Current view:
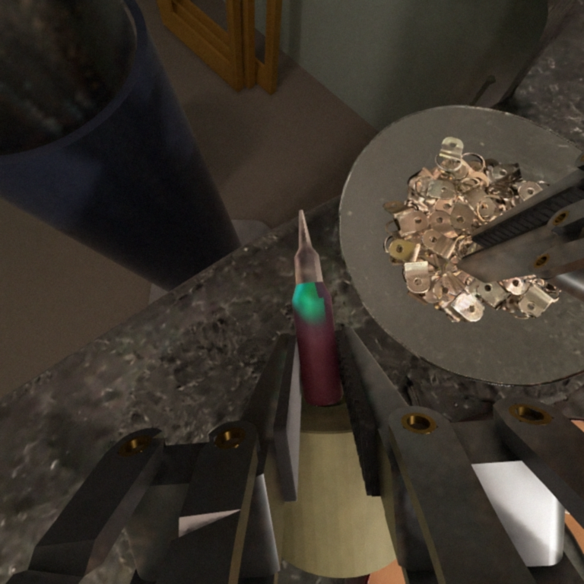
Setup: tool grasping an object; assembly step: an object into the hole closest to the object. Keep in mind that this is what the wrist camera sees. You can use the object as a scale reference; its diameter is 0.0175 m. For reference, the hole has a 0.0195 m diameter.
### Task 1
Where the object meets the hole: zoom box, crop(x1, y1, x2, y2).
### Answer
crop(200, 250, 410, 460)
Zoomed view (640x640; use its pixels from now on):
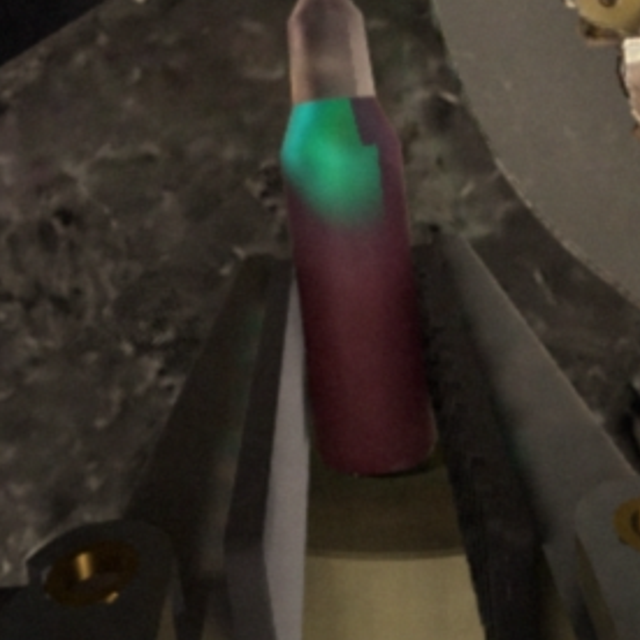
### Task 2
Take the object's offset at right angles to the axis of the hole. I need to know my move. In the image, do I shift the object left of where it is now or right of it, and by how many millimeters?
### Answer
Right of it, 1.5 mm
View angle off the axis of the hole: 71°
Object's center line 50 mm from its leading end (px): (335,108)
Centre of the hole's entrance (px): (386,453)
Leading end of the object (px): (376,453)
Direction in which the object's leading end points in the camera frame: [0.12, 0.99, -0.04]
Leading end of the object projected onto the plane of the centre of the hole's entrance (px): (377,475)
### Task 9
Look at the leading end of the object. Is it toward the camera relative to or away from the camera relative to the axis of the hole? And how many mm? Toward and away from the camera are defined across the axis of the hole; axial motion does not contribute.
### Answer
Toward, 8.8 mm
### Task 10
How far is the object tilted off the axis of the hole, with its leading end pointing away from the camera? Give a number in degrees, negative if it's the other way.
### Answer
0
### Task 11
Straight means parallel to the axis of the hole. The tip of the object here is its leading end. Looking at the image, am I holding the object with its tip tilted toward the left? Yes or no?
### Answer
No
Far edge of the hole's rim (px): (384,432)
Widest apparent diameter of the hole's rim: 129 px
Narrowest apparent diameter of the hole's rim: 45 px
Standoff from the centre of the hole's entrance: 3.2 mm
